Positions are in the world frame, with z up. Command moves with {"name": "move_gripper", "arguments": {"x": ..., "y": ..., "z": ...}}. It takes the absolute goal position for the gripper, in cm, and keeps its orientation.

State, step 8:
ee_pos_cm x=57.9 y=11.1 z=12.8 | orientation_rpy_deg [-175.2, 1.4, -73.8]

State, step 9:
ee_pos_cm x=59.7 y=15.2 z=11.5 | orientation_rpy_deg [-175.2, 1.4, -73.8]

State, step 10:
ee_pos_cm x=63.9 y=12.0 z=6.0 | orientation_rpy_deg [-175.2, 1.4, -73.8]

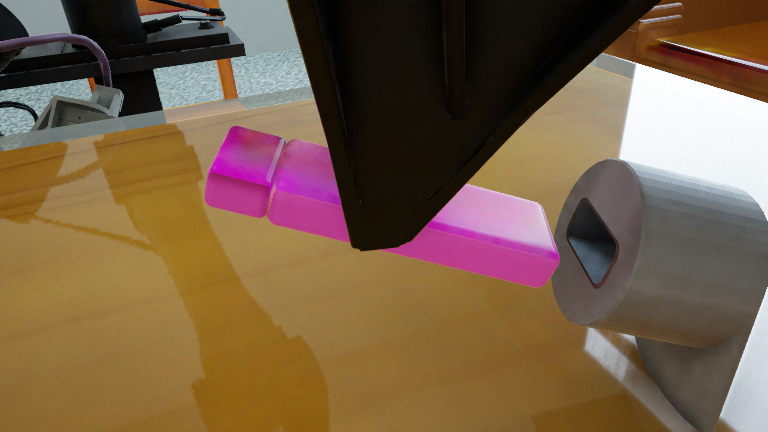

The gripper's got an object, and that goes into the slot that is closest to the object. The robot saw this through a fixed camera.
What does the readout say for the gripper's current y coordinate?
12.0 cm
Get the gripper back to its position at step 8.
{"name": "move_gripper", "arguments": {"x": 57.9, "y": 11.1, "z": 12.8}}
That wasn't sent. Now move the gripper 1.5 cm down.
{"name": "move_gripper", "arguments": {"x": 63.9, "y": 12.0, "z": 4.5}}
